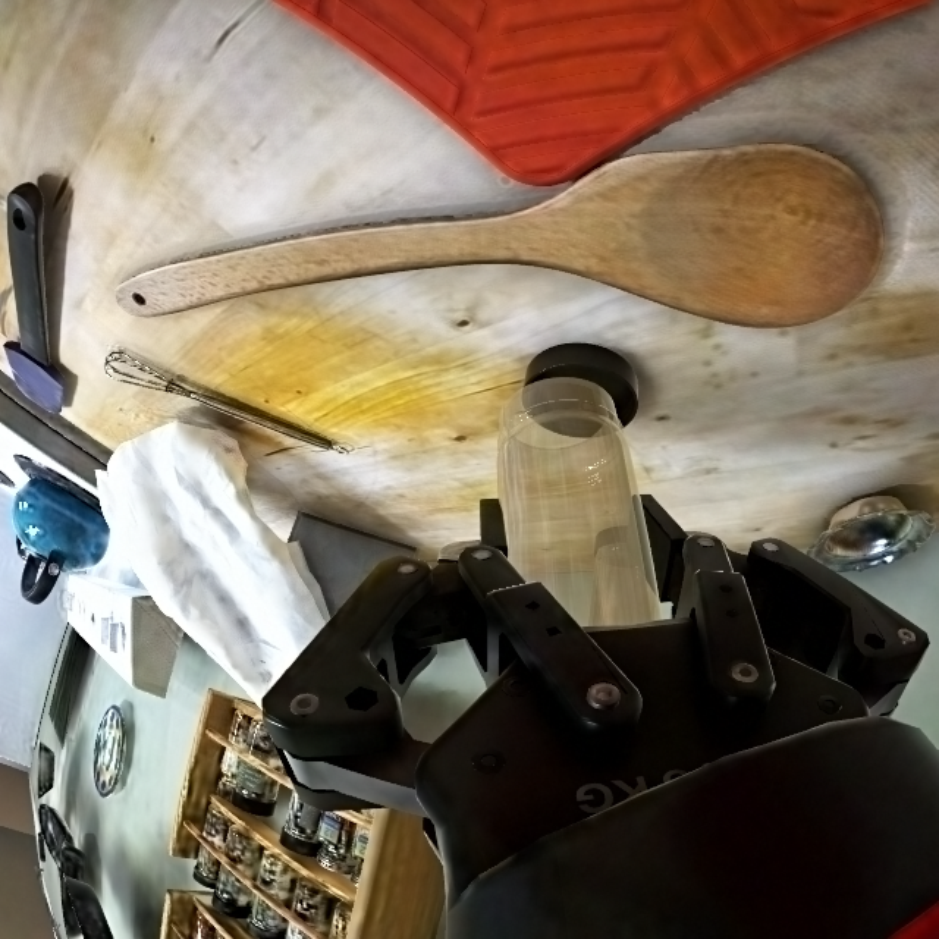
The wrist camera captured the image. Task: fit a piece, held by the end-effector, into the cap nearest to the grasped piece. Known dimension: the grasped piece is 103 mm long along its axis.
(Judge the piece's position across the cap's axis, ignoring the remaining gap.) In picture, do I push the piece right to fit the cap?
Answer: Yes

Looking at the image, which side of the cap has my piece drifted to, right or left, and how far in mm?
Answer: Left, 8.4 mm

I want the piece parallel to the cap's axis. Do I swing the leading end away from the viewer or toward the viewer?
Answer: Toward

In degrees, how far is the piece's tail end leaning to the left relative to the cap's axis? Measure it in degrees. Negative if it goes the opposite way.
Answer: -12

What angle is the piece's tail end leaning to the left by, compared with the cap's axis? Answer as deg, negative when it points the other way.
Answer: -12

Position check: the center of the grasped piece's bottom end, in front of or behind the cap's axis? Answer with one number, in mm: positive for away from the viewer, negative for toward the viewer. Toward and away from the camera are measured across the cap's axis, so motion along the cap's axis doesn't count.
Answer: -11.3

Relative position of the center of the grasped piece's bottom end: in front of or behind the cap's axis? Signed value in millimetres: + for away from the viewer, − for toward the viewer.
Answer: -11.3
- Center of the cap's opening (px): (579, 404)
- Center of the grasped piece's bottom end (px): (557, 418)
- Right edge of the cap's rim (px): (635, 410)
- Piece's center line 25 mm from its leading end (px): (565, 473)
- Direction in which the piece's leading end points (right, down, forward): [-0.01, -0.83, 0.56]
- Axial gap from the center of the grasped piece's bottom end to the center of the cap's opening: 16.9 mm
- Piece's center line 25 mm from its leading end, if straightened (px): (550, 474)
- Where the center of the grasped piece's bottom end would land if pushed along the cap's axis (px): (560, 384)
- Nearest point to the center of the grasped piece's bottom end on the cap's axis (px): (576, 437)
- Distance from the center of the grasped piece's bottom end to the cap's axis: 14.1 mm
